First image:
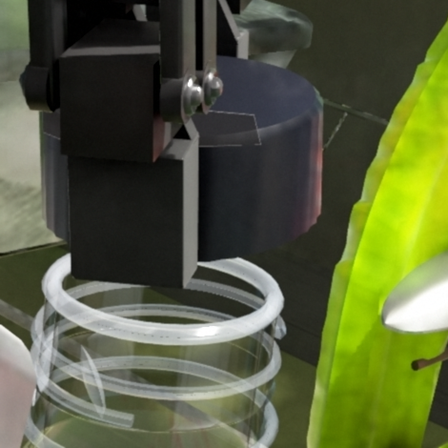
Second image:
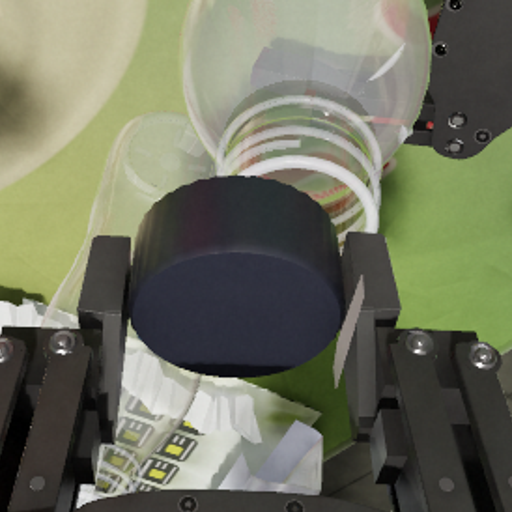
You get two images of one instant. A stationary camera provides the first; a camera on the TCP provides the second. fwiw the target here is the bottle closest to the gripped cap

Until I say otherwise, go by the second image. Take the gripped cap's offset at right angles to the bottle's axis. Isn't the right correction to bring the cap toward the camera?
Yes

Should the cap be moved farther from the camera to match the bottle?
No

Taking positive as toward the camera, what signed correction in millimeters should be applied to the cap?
+0.8 mm

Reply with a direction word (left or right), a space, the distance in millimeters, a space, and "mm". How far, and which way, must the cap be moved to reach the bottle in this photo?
right 11.3 mm

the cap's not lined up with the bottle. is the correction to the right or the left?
to the right

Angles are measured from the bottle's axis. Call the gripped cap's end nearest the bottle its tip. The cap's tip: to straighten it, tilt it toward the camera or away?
Away, by 6°.

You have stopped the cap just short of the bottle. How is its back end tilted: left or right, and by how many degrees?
Right, 5°

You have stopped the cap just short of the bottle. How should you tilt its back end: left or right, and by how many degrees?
Left, 5°
